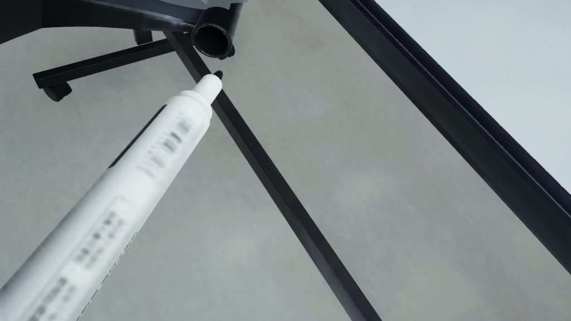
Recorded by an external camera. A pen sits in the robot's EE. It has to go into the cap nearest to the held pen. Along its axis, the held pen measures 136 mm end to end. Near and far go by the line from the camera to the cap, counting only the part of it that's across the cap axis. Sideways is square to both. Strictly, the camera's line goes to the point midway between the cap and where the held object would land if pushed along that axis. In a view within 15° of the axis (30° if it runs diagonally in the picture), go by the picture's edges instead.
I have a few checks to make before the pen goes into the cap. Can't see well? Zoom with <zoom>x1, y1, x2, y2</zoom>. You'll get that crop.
<zoom>140, 0, 290, 150</zoom>
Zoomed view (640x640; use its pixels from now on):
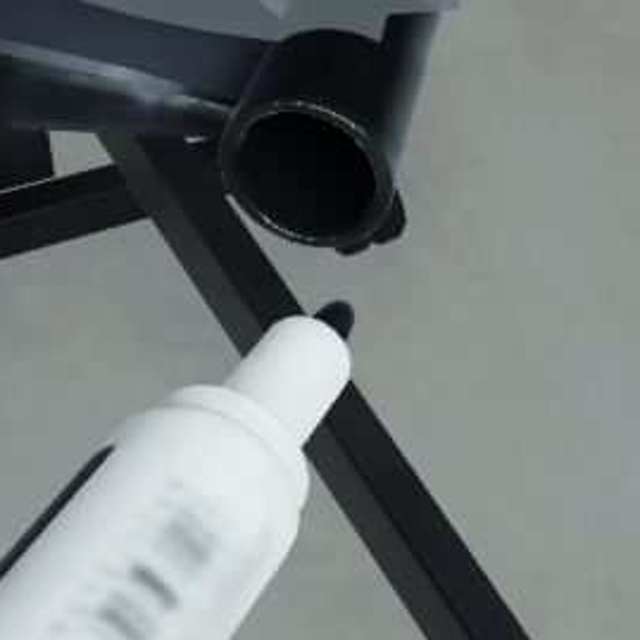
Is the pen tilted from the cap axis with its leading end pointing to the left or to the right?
right
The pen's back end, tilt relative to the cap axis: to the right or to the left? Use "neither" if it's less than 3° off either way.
left
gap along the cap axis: 4.1 mm
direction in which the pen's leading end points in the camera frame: [0.27, -0.65, 0.71]
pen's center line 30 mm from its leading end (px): (186, 513)
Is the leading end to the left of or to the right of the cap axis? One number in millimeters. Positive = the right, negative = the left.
6.7
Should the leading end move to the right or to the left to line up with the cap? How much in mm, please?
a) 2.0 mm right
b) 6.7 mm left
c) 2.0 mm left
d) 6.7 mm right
b
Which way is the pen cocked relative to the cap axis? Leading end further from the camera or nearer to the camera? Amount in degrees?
further, 5°
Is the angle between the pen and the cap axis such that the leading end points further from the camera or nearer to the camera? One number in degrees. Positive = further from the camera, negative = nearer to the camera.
5
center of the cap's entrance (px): (304, 177)
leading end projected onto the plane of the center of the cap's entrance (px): (356, 276)
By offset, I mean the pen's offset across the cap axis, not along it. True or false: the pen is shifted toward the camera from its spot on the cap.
False
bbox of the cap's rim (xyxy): [233, 114, 375, 237]
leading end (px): (346, 307)
